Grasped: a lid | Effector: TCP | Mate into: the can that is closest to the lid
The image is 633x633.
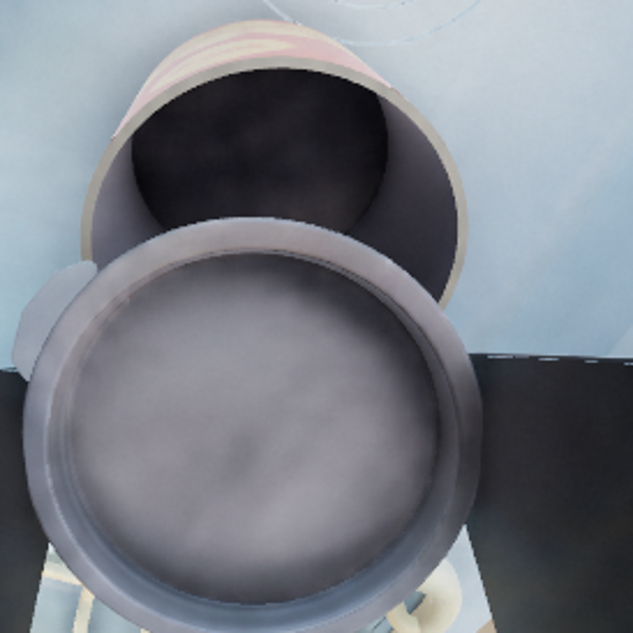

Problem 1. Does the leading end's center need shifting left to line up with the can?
No

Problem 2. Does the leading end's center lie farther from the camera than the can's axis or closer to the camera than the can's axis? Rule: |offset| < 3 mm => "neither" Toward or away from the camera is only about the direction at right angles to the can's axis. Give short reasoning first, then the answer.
Leading end at (252, 442), can at (276, 250)
Gap along the axis ≈ 22.1 mm
Pushed straight in, it lands at (247, 357)
Its miss has a component of 104.1 px farther from the camera
Scale that way ≈ 5.17 px/mm
Offset = 104.1 / 5.17 = 20.1 mm
Final answer: Farther

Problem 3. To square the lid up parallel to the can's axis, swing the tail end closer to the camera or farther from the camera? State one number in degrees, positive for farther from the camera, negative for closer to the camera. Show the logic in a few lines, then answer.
Leading end at (252, 442)
10 mm back along its center line: (253, 466)
If it were straight, that would be at (256, 489)
The difference has a component of 19.6 px closer to the camera
At about 5.19 px/mm, that's 19.6 / 5.19 = 3.8 mm
Its tail end leans asin(3.8 / 10) = 22° that way, so its leading end points farther from the camera
Final answer: 22
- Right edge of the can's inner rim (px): (457, 238)
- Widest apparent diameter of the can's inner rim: 367 px
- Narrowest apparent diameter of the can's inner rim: 324 px
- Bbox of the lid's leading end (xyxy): [63, 247, 441, 605]
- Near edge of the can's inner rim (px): (263, 67)
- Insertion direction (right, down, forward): [-0.10, -0.67, 0.73]
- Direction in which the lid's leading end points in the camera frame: [-0.08, -0.34, 0.94]
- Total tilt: 22°
